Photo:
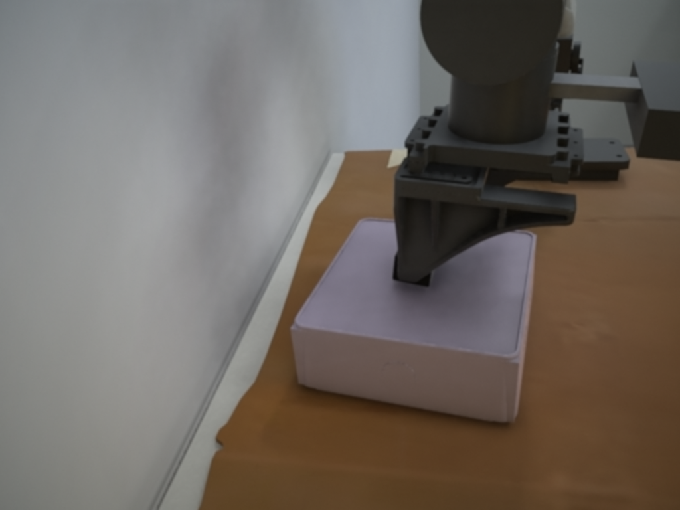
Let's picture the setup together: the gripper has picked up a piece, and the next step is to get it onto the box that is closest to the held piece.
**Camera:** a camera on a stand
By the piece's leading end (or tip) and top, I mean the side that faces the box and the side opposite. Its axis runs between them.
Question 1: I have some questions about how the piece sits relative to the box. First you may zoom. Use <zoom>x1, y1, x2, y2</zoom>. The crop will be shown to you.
<zoom>210, 50, 610, 450</zoom>
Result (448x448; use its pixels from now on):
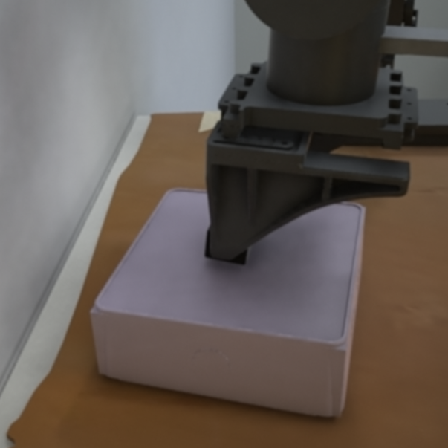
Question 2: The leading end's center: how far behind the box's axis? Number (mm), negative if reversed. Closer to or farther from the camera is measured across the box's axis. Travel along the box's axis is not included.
8
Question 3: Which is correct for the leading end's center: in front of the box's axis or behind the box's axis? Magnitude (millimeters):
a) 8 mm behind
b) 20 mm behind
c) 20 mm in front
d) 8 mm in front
a
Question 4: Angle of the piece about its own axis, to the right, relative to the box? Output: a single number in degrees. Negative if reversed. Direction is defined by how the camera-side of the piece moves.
1
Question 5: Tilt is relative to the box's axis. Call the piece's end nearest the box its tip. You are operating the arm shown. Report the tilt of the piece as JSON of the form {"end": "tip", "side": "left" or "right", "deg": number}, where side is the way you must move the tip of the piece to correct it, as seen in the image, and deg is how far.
{"end": "tip", "side": "right", "deg": 7}
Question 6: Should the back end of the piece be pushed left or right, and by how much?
Left, 7°
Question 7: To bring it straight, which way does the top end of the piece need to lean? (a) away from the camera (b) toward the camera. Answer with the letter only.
a
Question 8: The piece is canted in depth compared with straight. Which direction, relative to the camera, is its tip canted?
Away from the camera
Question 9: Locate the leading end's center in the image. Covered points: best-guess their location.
(232, 241)
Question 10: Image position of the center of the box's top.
(240, 252)
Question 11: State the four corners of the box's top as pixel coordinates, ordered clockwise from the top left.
(171, 189), (361, 206), (342, 344), (94, 307)
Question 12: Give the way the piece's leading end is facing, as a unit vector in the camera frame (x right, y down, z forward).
[-0.04, 0.84, 0.54]
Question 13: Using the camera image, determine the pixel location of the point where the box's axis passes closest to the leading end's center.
(240, 247)
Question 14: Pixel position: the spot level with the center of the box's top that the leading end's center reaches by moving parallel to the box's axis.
(232, 245)
